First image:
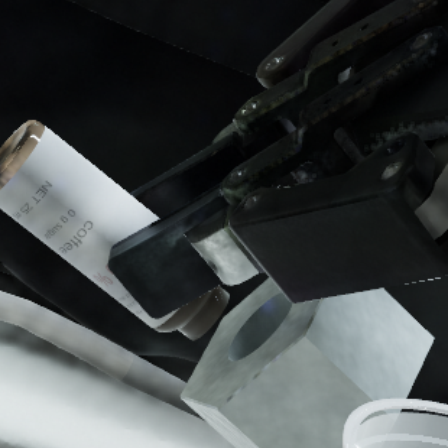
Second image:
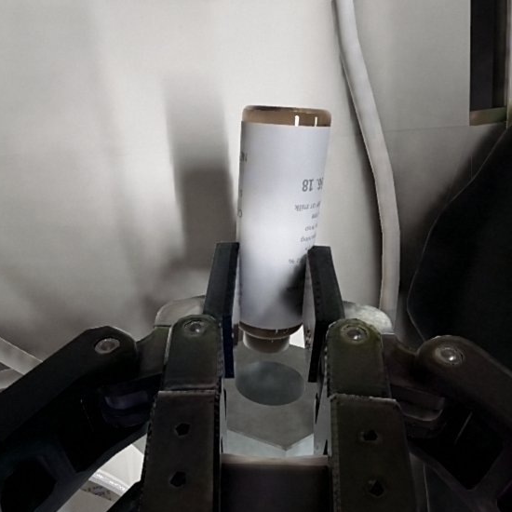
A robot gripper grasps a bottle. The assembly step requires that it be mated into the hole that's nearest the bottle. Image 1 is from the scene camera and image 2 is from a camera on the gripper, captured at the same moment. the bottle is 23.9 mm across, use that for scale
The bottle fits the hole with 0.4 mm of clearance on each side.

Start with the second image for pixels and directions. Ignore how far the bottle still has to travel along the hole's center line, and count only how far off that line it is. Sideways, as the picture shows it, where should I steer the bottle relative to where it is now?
Further right

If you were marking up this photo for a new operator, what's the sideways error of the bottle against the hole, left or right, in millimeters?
Left, 2.8 mm

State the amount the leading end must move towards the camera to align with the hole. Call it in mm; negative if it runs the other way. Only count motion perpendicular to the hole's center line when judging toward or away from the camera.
+7.1

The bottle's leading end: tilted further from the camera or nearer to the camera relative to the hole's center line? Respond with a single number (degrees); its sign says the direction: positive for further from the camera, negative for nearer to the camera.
-4.3

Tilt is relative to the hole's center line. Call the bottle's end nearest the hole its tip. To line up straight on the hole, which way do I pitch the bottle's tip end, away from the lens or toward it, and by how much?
Away from the lens, 4.3°
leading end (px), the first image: (209, 316)
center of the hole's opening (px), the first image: (260, 325)
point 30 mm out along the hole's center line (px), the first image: (181, 252)
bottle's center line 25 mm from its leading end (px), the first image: (138, 259)
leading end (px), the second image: (266, 341)
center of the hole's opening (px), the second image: (270, 382)
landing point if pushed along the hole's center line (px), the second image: (263, 369)
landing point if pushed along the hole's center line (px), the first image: (240, 345)
